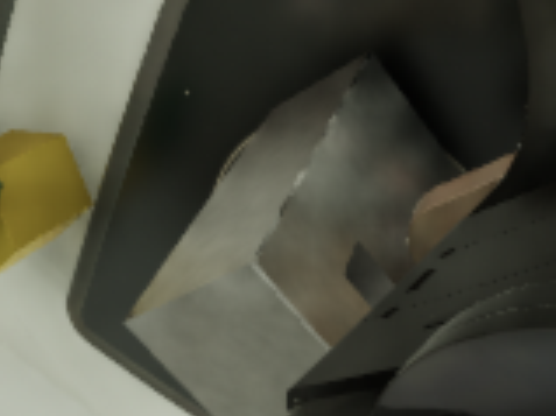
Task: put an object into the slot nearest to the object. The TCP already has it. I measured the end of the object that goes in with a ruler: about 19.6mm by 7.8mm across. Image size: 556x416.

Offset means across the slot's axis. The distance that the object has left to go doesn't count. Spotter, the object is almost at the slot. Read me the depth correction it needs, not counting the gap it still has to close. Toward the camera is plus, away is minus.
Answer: +10.6 mm
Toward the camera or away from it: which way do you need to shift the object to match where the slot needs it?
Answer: Toward
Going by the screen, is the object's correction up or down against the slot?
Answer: The correction is down on the screen.
